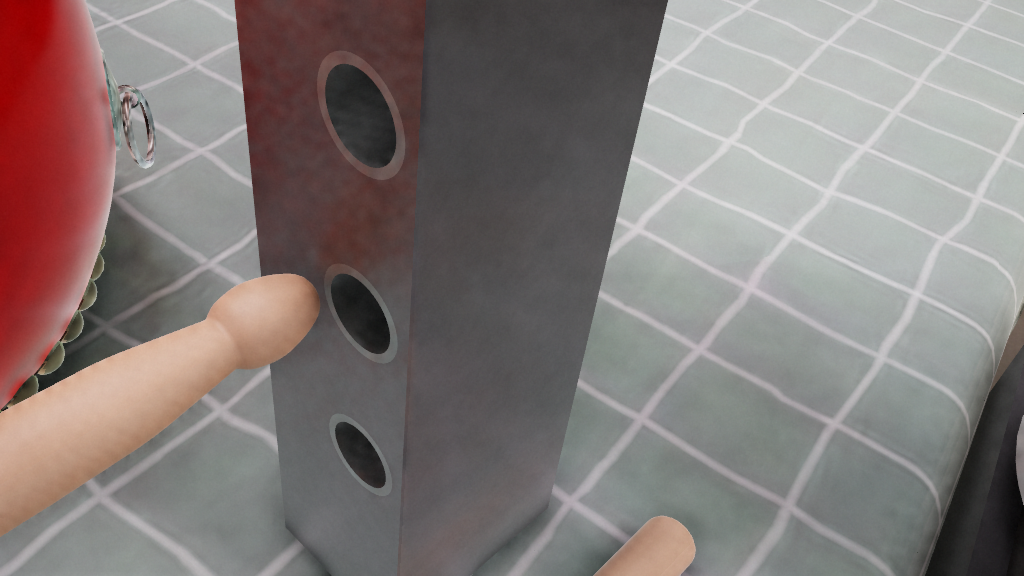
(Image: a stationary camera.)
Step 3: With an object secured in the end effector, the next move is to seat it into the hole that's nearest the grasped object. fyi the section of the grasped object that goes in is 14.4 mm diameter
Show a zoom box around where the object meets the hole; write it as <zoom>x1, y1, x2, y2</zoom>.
<zoom>150, 90, 560, 500</zoom>
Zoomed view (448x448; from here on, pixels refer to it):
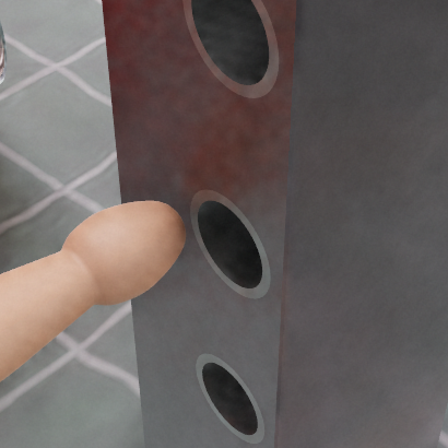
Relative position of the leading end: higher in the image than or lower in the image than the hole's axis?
Higher
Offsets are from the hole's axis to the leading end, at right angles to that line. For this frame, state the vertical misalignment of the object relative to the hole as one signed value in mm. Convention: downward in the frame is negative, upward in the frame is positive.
+8 mm
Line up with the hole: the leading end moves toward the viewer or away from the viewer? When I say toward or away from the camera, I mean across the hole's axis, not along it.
Toward
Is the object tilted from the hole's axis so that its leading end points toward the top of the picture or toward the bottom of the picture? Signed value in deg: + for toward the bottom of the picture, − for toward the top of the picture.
-1.2
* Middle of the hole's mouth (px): (229, 245)
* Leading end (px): (176, 219)
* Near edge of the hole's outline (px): (250, 234)
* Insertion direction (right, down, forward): [0.68, -0.45, 0.58]
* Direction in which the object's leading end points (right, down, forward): [0.67, -0.46, 0.58]
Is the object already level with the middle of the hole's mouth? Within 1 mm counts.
No
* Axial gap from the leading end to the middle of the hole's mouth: 3 mm
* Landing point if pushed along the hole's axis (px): (191, 211)
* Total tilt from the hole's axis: 1.2°
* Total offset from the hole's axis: 10 mm
